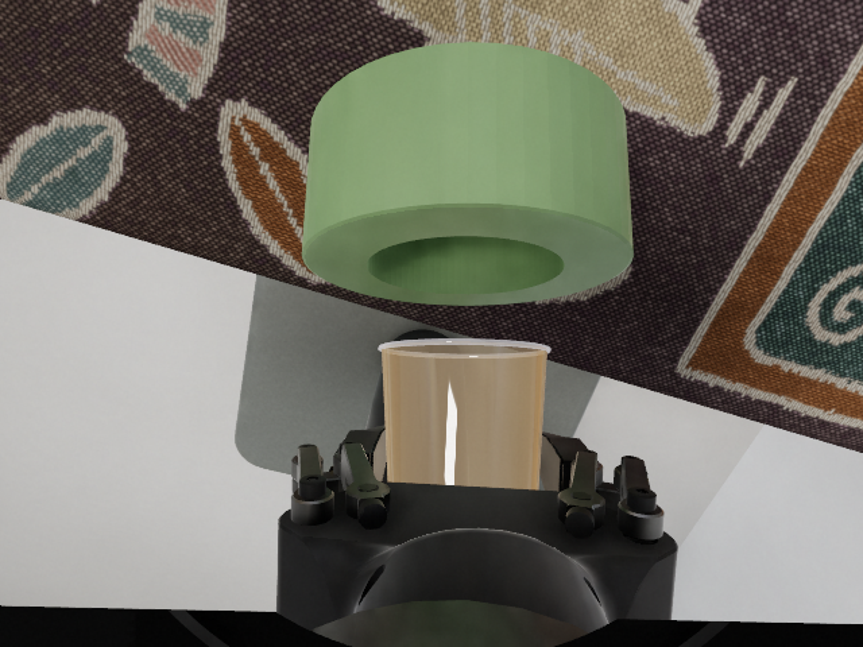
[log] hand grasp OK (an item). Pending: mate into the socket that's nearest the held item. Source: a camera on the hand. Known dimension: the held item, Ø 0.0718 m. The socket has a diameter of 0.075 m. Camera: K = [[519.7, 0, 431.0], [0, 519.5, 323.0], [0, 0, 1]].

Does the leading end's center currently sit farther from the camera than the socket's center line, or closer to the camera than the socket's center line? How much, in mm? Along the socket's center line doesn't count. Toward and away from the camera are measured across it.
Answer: Farther, 23.8 mm
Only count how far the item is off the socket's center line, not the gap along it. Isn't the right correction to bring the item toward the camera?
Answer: Yes
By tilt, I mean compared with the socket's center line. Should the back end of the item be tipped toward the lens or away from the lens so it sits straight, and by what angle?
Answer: Toward the lens, 3°
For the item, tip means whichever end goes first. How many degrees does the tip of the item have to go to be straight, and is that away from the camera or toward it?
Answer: 3°, away from the camera
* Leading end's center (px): [463, 347]
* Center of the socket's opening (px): [464, 270]
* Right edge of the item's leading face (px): [549, 348]
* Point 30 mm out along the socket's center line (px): [463, 347]
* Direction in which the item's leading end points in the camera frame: [0.02, -0.99, 0.14]
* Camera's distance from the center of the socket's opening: 20.2 cm
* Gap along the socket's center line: 26.4 mm
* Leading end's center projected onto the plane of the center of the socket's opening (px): [464, 286]
